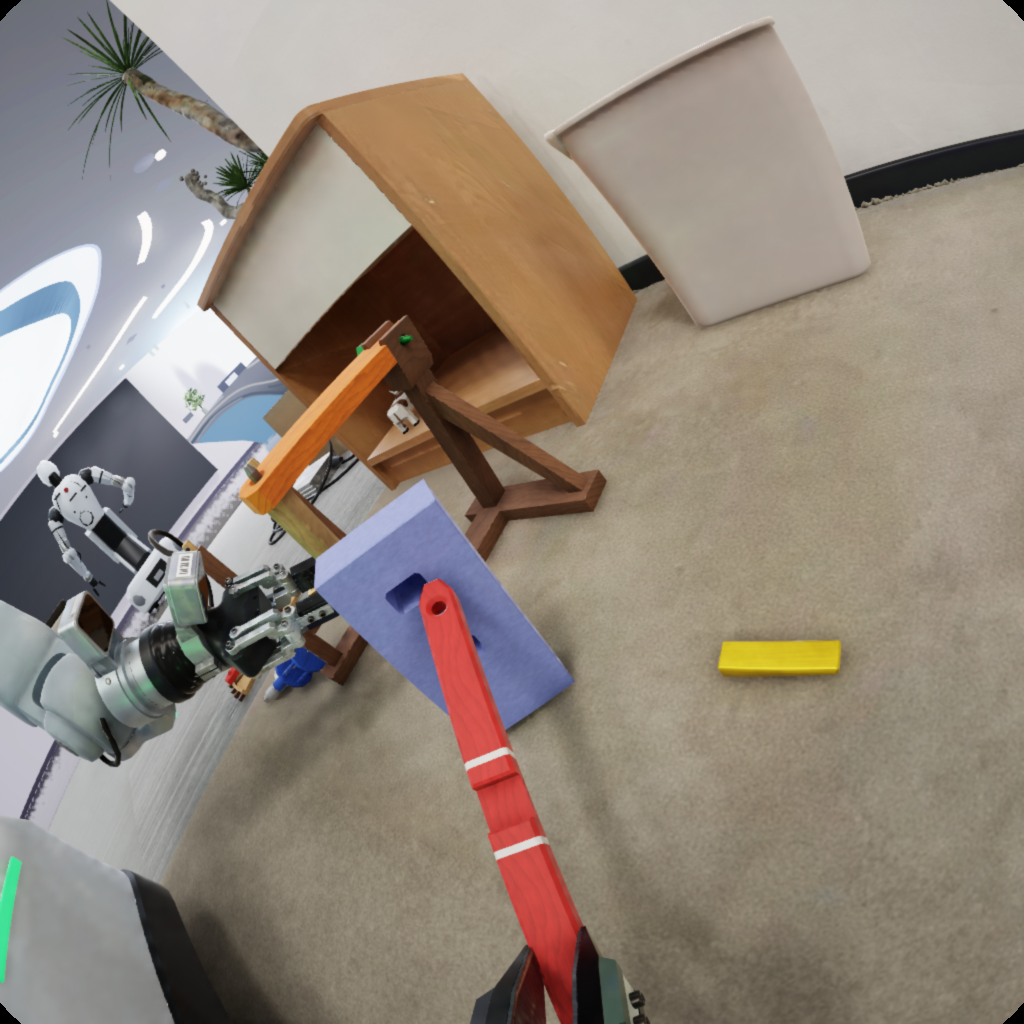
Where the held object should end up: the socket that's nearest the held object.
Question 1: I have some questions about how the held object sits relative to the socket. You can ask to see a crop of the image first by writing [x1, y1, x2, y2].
[340, 550, 530, 740]
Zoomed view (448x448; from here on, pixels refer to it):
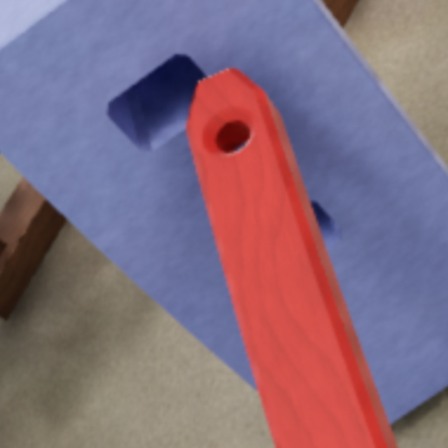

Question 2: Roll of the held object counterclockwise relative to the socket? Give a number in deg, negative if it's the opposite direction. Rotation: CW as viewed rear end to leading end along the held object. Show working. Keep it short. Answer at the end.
Across its leading end, its midline runs from [201, 96] to [244, 76]
Matched to the socket, that would run from [202, 97] to [243, 74]
So it's rolled about 7° clockwise
Final answer: -7

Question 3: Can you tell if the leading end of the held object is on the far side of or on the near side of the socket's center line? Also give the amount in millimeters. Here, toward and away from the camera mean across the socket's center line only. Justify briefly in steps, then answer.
Leading end at [223, 86], socket at [163, 103]
Gap along the axis ≈ 4.0 mm
Pushed straight in, it lands at [219, 77]
Its miss has a component of 7.1 px to the near side
Scale that way ≈ 4.01 px/mm
Offset = 7.1 / 4.01 = 1.8 mm
Final answer: near side, 1.8 mm

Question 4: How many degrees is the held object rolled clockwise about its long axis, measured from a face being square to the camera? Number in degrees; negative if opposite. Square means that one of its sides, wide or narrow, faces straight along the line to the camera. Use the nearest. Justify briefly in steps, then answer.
Across its leading end, its midline runs from [201, 96] to [244, 76]
Square to the camera, that would run from [199, 92] to [246, 79]
So it's rolled about 14° counterclockwise
Final answer: -14

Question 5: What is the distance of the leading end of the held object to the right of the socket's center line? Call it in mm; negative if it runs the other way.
13.2

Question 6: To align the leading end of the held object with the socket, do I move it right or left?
left

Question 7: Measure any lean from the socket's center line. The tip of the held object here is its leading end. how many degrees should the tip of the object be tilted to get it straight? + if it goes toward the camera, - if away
-17°

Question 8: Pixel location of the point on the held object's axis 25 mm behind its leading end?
[250, 177]

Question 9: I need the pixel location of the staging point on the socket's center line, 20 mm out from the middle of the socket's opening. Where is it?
[178, 153]

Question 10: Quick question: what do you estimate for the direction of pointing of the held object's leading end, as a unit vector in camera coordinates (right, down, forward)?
[-0.32, -0.61, 0.72]

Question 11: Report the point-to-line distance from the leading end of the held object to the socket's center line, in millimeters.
13.3 mm
